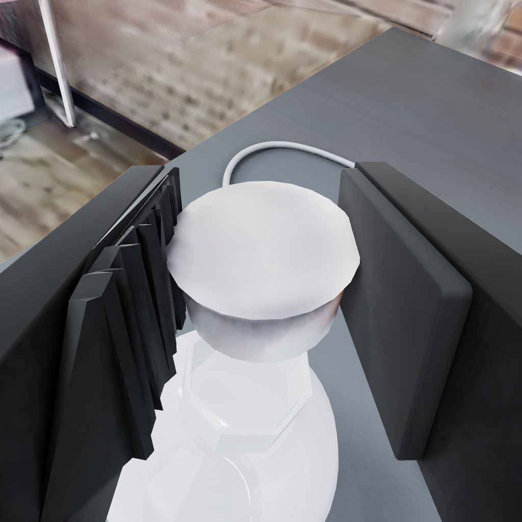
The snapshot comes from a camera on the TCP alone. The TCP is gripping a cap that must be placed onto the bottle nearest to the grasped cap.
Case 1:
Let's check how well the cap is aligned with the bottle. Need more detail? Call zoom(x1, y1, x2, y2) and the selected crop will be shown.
zoom(120, 130, 430, 440)
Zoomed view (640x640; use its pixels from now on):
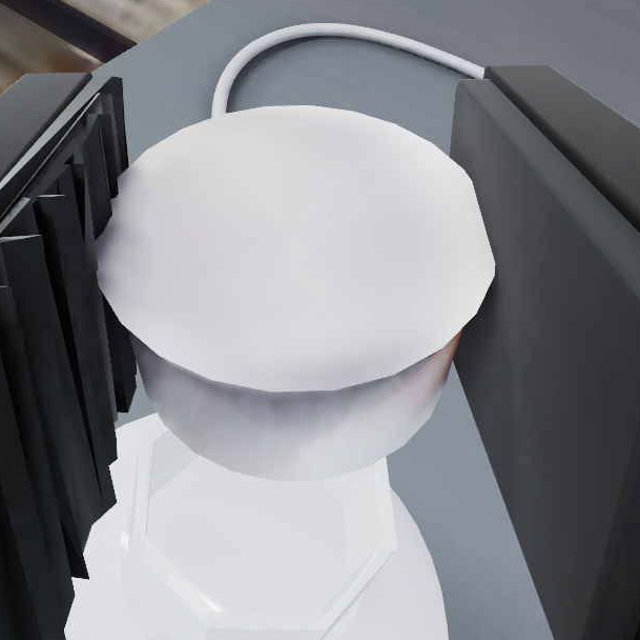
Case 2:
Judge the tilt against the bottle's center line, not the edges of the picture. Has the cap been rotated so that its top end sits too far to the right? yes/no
no
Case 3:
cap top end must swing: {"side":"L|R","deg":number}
{"side":"R","deg":10}
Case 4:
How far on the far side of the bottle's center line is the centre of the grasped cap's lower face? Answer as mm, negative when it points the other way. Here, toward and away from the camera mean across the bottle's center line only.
+14
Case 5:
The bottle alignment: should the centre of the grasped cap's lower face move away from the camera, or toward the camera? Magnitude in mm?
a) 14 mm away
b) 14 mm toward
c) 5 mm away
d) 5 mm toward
b
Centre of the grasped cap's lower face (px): (294, 339)
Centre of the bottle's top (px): (265, 489)
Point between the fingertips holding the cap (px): (290, 206)
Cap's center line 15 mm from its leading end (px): (294, 236)
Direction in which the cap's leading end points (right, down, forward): [0.00, 0.67, 0.74]
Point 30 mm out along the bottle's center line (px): (331, 297)
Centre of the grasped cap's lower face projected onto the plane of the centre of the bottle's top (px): (286, 364)
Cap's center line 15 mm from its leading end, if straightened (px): (323, 242)
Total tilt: 10°
